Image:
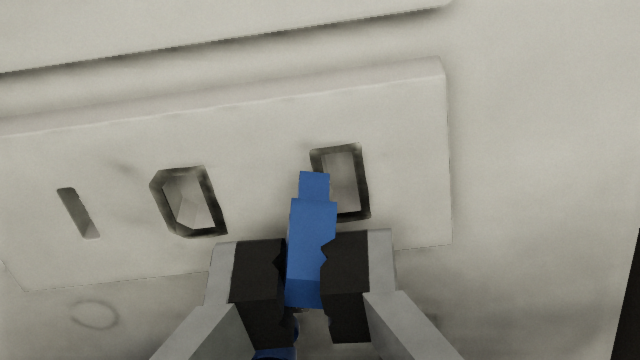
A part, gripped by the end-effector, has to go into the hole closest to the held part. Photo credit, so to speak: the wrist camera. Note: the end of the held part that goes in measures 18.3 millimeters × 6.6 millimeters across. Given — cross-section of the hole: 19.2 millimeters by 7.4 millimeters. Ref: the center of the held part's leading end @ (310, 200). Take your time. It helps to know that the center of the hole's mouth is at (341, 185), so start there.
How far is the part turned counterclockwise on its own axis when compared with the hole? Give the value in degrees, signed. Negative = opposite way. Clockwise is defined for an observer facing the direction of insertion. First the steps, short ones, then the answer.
Across its leading end, its midline runs from (296, 198) to (324, 201)
Matched to the hole, that would run from (296, 201) to (324, 198)
So it's rolled about 16° clockwise
Answer: -16
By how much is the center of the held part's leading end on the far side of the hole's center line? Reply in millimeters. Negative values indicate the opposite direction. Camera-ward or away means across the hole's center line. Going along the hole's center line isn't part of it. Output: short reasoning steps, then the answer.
Leading end at (310, 200), hole at (341, 185)
Gap along the axis ≈ 4.0 mm
Pushed straight in, it lands at (310, 188)
Its miss has a component of 3.7 px farther from the camera
Scale that way ≈ 3.23 px/mm
Offset = 3.7 / 3.23 = 1.1 mm
Answer: +1.1
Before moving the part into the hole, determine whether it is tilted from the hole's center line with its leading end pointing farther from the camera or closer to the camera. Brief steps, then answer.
Leading end at (310, 200)
20 mm back along its center line: (307, 269)
If it were straight, that would be at (309, 265)
The difference has a component of 5.1 px farther from the camera
At about 3.26 px/mm, that's 5.1 / 3.26 = 1.6 mm
Its back end leans asin(1.6 / 20) = 5° that way, so its leading end points closer to the camera
Answer: Closer
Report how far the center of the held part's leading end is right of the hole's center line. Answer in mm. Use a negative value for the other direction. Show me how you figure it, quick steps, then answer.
Leading end at (310, 200), hole at (341, 185)
Gap along the axis ≈ 4.0 mm
Pushed straight in, it lands at (310, 188)
Its miss has a component of 30.9 px left
Scale that way ≈ 4.26 px/mm
Offset = 30.9 / 4.26 = 7.3 mm
Answer: -7.3
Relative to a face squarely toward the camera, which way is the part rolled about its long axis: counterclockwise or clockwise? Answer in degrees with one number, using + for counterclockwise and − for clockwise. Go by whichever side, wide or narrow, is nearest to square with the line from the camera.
-5
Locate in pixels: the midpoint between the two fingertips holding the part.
(308, 248)
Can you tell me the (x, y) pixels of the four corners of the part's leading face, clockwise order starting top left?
(300, 170), (329, 173), (320, 227), (292, 224)
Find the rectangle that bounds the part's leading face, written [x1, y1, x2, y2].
[292, 170, 329, 227]
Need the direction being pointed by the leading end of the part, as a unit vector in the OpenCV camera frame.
[0.02, -0.70, 0.71]
